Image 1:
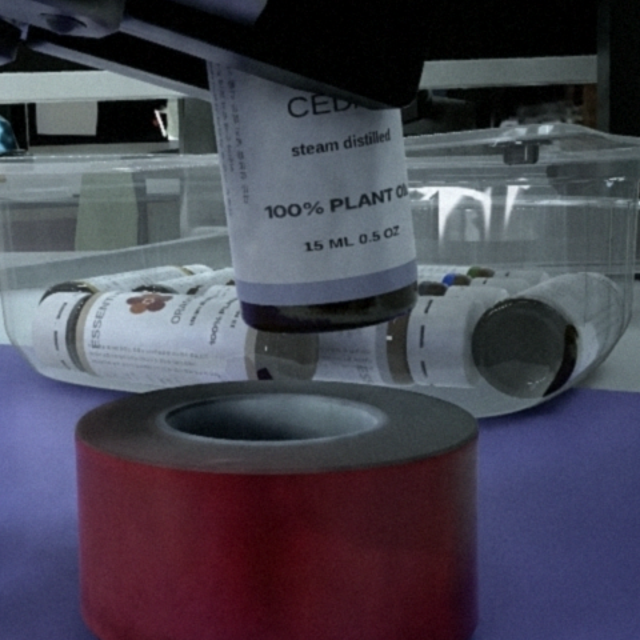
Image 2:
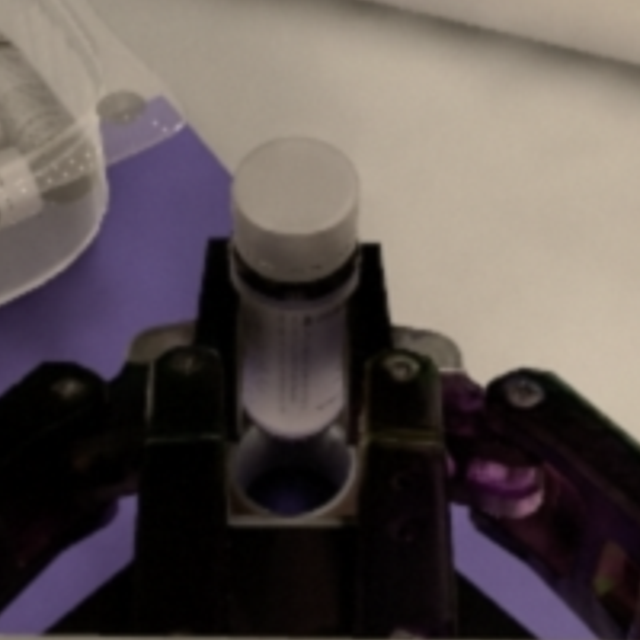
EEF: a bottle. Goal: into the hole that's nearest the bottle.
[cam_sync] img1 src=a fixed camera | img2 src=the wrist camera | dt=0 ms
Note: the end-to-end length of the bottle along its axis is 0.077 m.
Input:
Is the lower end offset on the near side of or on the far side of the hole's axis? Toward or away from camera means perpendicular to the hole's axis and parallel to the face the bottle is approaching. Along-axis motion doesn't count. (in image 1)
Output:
Far side
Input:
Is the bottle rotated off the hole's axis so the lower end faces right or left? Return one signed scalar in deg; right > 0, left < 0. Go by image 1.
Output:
5.6
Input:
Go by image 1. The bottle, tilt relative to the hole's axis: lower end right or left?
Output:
Right
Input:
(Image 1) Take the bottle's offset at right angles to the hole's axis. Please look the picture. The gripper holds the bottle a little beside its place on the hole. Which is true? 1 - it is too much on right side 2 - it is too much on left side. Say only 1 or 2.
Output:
1
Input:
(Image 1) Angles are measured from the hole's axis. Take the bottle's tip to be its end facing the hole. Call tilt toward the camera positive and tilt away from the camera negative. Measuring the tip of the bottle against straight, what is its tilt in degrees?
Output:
-4.5°
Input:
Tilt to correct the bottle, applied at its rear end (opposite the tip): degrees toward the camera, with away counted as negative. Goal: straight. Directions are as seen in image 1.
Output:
-4.5°
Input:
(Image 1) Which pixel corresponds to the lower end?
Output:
(329, 314)
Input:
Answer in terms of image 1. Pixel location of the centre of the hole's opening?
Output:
(270, 417)
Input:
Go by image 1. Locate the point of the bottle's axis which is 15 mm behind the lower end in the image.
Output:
(316, 203)
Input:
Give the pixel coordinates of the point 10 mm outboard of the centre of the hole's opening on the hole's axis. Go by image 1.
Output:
(268, 341)
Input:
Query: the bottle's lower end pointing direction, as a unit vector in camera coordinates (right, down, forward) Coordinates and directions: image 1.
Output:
[0.15, 0.98, 0.14]
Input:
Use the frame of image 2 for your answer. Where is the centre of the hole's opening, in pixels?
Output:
(293, 462)
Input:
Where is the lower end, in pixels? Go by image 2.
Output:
(293, 397)
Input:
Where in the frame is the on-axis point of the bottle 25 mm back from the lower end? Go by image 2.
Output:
(293, 342)
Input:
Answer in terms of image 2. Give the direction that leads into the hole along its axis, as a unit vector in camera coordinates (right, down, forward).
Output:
[0.04, 0.62, 0.78]
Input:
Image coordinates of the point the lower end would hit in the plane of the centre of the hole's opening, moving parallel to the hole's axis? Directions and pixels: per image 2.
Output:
(293, 427)
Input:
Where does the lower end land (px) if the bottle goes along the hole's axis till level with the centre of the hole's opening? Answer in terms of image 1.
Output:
(331, 409)
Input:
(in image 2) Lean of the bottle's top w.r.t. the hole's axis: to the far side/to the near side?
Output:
Near side
